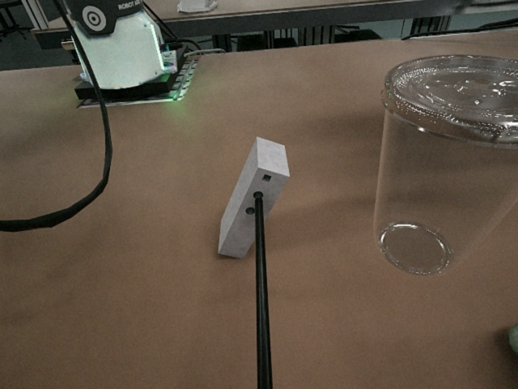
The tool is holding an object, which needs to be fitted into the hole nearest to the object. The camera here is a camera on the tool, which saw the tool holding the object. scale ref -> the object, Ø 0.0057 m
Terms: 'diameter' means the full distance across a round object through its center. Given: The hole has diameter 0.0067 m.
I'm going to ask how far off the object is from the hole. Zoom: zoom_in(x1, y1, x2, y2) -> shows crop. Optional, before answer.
zoom_in(200, 180, 300, 280)
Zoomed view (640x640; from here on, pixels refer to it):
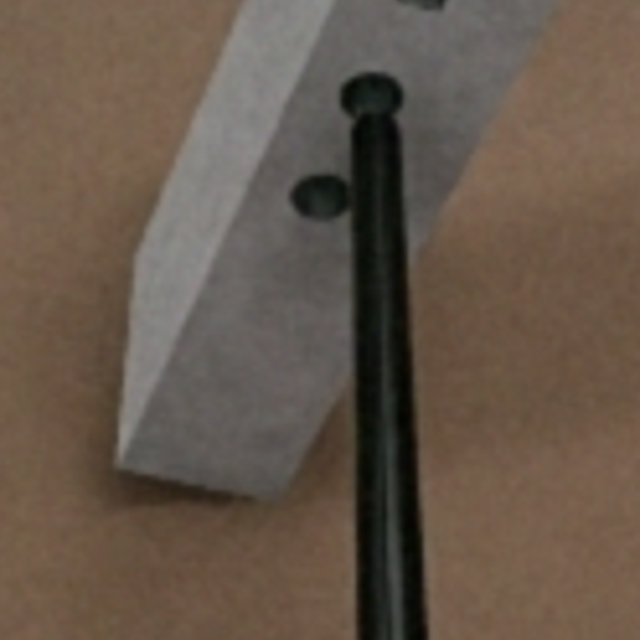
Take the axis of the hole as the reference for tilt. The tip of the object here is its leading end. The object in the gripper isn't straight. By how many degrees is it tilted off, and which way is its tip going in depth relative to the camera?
8°, tip away from the camera
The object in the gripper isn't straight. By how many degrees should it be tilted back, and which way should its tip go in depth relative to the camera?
8°, tip toward the camera
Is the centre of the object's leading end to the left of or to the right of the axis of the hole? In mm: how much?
Right, 0.3 mm
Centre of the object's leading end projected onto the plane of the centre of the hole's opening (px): (374, 120)
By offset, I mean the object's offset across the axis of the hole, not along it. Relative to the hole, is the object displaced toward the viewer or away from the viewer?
Away from the viewer
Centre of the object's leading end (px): (375, 132)
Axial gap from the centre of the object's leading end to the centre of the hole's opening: 2.0 mm
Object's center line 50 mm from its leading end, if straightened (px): (389, 489)
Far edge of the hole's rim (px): (372, 120)
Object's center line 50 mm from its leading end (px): (385, 434)
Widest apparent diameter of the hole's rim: 60 px
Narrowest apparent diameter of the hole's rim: 45 px
